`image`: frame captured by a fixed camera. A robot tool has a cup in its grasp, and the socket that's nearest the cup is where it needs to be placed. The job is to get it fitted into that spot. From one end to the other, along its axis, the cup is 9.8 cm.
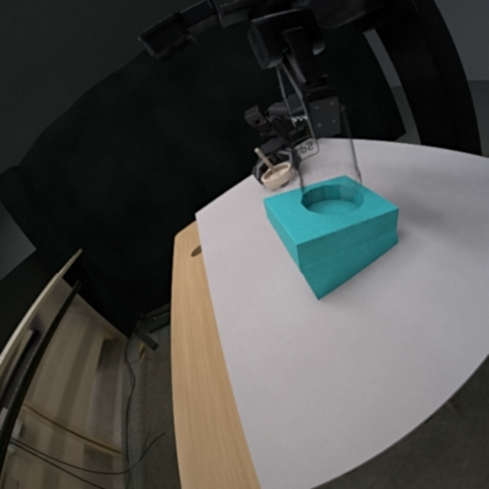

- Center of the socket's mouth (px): (332, 197)
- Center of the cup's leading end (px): (332, 187)
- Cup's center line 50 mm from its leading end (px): (322, 148)
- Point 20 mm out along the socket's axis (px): (331, 182)
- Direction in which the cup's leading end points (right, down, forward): [0.37, 0.75, 0.55]
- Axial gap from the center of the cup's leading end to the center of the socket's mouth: 5.9 mm
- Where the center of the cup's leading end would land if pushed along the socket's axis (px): (332, 191)
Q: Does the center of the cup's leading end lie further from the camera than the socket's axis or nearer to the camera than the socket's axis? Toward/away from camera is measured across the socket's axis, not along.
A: Further
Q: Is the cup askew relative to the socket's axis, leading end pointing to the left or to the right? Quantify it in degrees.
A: Right, 7°
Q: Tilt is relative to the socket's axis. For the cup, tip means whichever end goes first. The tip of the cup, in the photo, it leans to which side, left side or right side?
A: right
